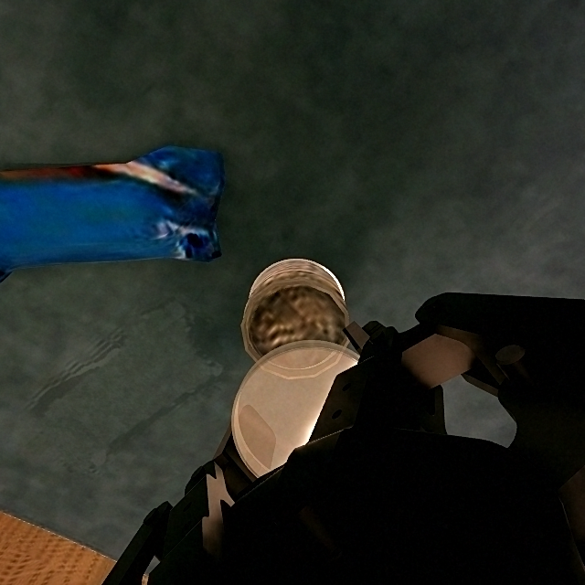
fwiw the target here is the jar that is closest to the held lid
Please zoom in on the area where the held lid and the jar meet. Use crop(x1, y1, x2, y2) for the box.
crop(150, 200, 460, 510)
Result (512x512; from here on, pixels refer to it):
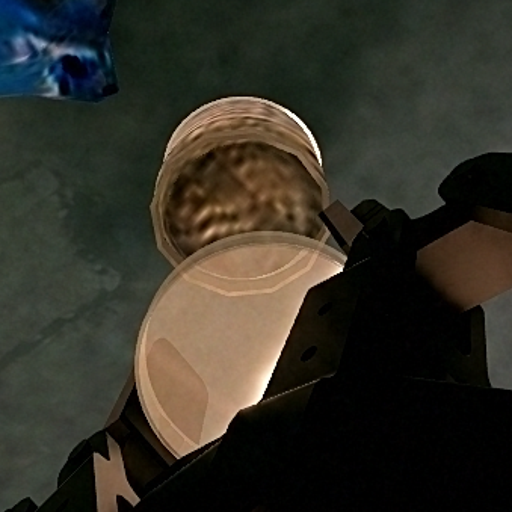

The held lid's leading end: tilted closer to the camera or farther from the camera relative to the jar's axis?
farther

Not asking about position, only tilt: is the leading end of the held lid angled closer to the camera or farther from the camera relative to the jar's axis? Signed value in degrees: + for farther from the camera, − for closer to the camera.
12

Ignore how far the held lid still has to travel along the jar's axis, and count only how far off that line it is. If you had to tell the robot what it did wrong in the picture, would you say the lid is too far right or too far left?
I'd say it's too far right.

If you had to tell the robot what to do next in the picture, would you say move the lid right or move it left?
I'd say move it left.

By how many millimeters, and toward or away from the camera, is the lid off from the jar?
16.2 mm away from the camera.
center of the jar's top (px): [240, 219]
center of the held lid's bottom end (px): [267, 354]
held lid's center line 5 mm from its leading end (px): [268, 365]
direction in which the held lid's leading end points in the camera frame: [0.03, -0.13, 0.99]
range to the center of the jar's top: 15.2 cm
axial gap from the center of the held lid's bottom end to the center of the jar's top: 36.9 mm
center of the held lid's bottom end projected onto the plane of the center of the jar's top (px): [262, 268]
